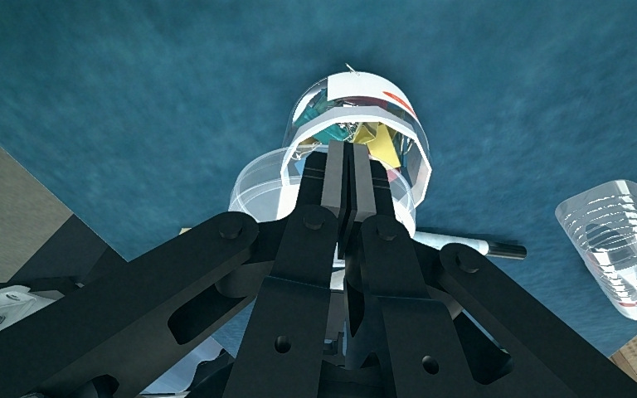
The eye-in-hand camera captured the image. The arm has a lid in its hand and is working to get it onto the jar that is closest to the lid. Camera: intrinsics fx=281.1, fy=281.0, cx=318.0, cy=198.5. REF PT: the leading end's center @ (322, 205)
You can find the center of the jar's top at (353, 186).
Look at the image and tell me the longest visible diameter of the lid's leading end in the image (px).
178 px
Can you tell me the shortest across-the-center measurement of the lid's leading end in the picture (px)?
99 px
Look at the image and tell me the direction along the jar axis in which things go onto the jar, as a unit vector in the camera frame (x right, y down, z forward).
[0.04, -0.67, 0.74]
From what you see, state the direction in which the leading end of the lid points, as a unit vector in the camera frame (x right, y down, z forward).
[0.08, -0.83, 0.56]
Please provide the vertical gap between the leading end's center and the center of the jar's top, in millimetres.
17 mm
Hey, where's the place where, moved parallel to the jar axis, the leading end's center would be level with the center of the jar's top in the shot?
(323, 187)
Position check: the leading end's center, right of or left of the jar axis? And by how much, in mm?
Left, 19 mm
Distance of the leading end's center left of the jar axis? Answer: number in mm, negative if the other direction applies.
19
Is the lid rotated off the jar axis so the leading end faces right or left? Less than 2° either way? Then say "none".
Right
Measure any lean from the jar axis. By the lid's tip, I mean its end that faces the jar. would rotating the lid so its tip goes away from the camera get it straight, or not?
yes
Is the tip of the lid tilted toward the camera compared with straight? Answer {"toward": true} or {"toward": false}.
{"toward": true}
